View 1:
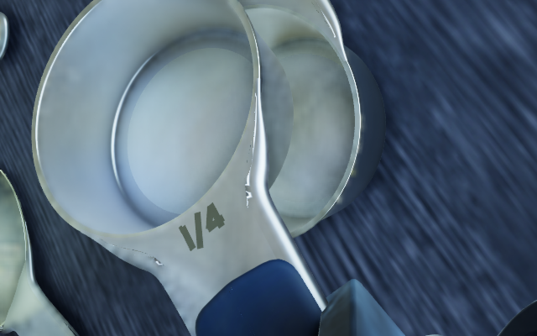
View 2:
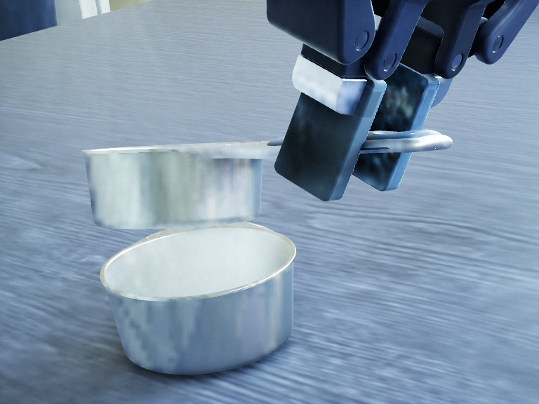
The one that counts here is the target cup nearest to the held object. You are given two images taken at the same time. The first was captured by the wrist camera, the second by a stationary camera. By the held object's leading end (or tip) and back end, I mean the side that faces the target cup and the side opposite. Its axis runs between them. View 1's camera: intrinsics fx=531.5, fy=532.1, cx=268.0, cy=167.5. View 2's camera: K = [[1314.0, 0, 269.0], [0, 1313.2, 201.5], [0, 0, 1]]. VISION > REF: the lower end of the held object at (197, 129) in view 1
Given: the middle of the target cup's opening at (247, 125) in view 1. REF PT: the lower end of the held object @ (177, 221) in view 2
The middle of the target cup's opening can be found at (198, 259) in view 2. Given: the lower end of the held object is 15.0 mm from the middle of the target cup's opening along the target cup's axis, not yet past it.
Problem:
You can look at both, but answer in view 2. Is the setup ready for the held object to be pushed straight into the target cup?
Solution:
Not yet. Swing the held object's back end 5° left and 14° towards the camera, pivoting on its leading end. Shift the held object 5 mm right and 2 mm away from the camera. Then slide it straight in.
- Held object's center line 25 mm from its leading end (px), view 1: (132, 98)
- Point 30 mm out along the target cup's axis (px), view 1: (170, 120)
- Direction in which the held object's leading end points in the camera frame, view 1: [0.43, 0.20, 0.88]
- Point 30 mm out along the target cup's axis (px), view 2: (186, 174)
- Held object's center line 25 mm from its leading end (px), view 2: (173, 145)
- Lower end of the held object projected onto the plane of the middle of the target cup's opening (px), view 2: (183, 263)
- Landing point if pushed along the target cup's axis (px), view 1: (232, 131)
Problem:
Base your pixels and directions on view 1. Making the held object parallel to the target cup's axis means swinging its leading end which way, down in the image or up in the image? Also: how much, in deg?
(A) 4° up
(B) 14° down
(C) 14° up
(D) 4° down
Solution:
C
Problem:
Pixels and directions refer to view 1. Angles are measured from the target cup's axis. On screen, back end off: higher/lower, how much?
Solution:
Higher, 14°
